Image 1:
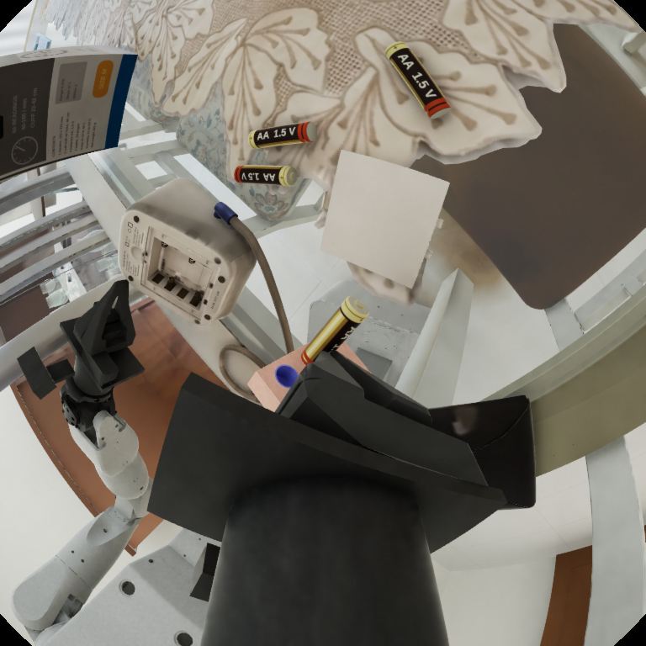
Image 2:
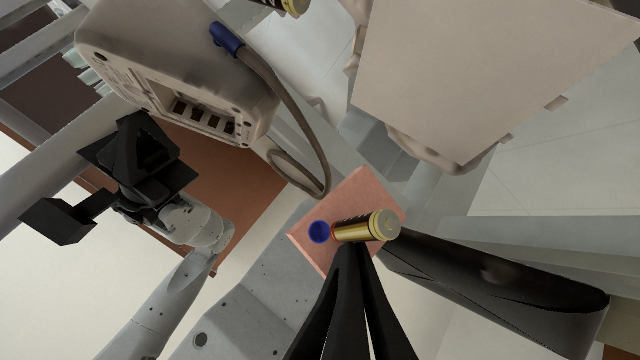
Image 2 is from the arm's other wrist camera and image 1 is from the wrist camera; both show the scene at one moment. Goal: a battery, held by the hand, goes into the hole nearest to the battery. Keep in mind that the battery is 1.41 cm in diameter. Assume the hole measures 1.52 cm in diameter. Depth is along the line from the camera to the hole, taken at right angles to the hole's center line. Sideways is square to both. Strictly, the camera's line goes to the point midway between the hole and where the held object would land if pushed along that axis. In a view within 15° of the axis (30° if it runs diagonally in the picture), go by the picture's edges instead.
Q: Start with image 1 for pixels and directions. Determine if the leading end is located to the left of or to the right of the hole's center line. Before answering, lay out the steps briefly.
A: Leading end at (310, 360), hole at (287, 376)
Gap along the axis ≈ 22.0 mm
Pushed straight in, it lands at (295, 376)
Its miss has a component of 6.4 px to the right
Scale that way ≈ 1.54 px/mm
Offset = 6.4 / 1.54 = 4.2 mm
=> Right

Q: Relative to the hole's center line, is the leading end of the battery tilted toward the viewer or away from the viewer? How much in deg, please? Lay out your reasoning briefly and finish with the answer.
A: Leading end at (310, 360)
50 mm back along its center line: (360, 303)
If it were straight, that would be at (357, 309)
The difference has a component of 7.0 px away from the viewer
At about 1.11 px/mm, that's 7.0 / 1.11 = 6.3 mm
Its rear end leans asin(6.3 / 50) = 7° that way, so its leading end points toward the viewer
=> 7° toward

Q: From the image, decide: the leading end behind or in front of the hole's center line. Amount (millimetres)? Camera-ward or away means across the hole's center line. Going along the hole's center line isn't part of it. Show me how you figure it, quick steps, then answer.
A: Image 1: leading end at (310, 360), hole at (287, 376)
Image 2: leading end at (339, 231), hole at (319, 231)
Let g be the gap along the axis, d the offset away from image 1's camera, and s the offset to the right in image 1
s ≈ 4.1 mm
In image 1 it looks 16.3 mm out along the axis: 0.6 g + 0.8 d - 0.01 s = 16.3
In image 2 it looks -1.4 mm across the axis (down is positive): -0.88 d + 0.48 s = -1.4
Solving: g = 22.1 mm, d = 3.8 mm
=> 3.8 mm behind

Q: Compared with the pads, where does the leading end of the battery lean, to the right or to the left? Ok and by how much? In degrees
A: 3° left
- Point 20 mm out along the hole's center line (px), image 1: (300, 361)
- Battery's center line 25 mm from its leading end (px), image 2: (360, 228)
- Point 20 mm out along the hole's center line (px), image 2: (329, 232)
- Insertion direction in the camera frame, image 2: [-0.34, 0.17, 0.93]
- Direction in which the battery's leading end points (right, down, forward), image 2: [-0.39, 0.28, 0.88]
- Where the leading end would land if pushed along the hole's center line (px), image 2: (326, 230)
